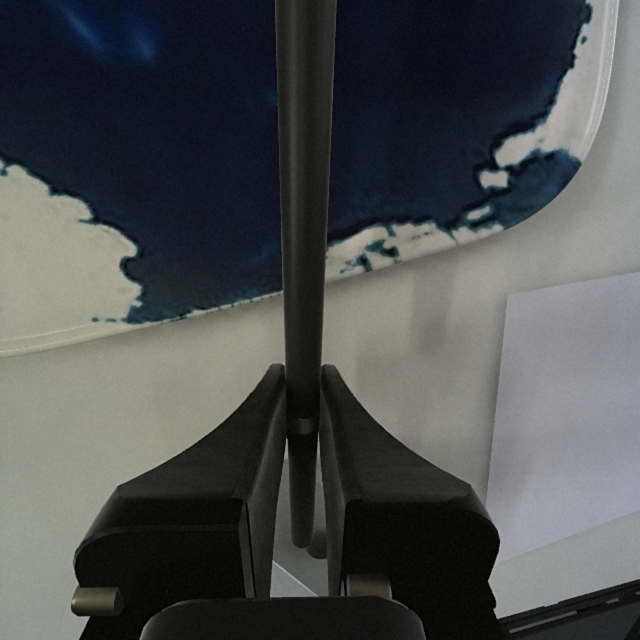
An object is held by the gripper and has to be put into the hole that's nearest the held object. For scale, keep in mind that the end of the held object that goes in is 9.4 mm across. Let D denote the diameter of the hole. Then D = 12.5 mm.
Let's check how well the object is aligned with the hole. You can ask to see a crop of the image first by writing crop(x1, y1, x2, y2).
crop(240, 460, 360, 580)
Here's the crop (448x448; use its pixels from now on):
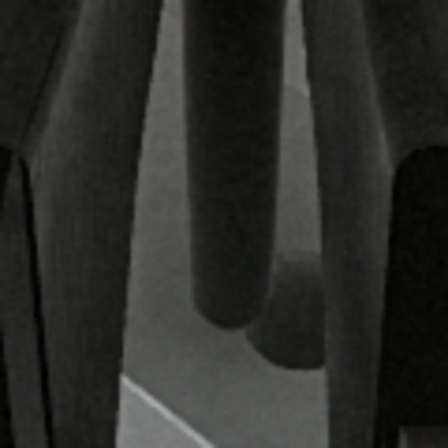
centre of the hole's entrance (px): [301, 307]
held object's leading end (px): [231, 311]
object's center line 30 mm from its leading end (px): [233, 88]
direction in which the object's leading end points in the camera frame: [-0.02, 0.92, 0.38]
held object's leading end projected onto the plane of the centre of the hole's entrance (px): [231, 324]
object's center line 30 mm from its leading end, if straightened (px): [232, 89]
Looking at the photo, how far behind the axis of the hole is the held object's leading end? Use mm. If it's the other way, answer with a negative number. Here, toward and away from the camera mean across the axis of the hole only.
-2
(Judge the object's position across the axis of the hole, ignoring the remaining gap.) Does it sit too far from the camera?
No.
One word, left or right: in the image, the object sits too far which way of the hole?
left
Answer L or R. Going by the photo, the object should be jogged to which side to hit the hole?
R
